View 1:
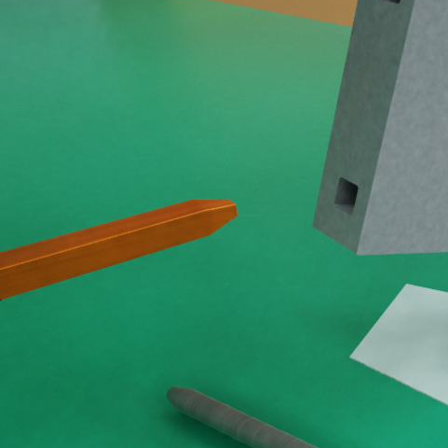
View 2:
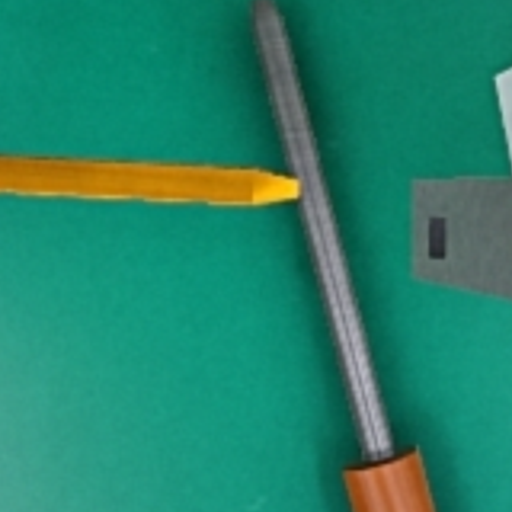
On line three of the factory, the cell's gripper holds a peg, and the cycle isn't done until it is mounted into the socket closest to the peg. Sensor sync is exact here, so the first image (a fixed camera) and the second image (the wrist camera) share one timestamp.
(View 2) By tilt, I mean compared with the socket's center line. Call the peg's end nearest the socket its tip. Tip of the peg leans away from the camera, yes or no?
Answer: No
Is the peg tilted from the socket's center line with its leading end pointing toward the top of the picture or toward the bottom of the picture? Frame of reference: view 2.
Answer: down
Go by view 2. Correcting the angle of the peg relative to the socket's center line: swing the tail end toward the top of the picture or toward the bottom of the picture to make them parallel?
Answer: down
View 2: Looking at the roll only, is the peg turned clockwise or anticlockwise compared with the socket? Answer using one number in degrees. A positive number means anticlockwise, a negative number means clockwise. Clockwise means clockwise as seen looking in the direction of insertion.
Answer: 0
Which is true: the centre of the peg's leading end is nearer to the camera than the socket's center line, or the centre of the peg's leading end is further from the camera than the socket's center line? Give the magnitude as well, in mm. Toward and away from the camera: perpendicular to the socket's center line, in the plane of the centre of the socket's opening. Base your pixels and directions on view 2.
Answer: 5 mm further
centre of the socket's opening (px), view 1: (346, 196)
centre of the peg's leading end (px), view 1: (234, 207)
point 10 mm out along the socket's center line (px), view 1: (300, 194)
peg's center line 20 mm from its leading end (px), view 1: (115, 242)
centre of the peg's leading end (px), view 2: (299, 188)
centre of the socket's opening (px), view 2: (437, 238)
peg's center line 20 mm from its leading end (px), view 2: (150, 180)
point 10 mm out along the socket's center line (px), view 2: (369, 239)
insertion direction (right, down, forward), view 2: [0.92, -0.02, 0.38]
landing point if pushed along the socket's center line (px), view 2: (422, 187)
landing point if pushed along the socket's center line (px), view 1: (319, 209)
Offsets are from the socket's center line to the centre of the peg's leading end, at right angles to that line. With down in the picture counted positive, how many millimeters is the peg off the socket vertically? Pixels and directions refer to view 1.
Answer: 3 mm
